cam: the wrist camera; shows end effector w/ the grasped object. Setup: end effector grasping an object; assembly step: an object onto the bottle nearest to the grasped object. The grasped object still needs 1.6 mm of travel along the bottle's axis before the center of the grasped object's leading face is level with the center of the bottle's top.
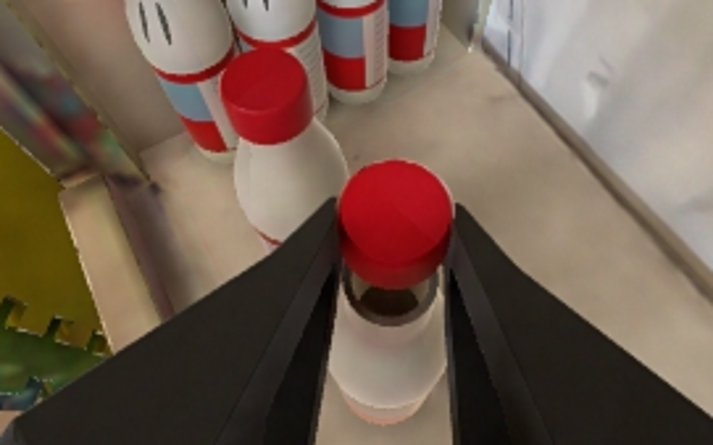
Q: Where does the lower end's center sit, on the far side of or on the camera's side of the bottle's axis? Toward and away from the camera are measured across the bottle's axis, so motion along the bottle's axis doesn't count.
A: far side
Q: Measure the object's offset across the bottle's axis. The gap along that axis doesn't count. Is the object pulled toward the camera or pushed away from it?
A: pushed
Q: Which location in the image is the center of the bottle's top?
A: (390, 277)
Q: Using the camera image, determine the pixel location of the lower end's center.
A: (394, 234)
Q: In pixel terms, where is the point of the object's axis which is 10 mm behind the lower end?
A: (395, 216)
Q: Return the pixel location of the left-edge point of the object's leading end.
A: (338, 230)
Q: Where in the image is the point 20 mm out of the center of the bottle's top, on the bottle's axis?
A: (392, 243)
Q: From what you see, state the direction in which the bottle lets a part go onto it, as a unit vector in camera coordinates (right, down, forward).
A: [-0.03, 0.52, 0.85]
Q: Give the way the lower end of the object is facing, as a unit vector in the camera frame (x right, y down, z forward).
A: [-0.03, 0.51, 0.86]
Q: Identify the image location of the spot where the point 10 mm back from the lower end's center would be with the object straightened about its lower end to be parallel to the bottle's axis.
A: (395, 215)
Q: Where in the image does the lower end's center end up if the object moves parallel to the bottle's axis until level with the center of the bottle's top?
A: (393, 237)
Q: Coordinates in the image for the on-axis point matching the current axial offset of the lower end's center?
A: (390, 274)
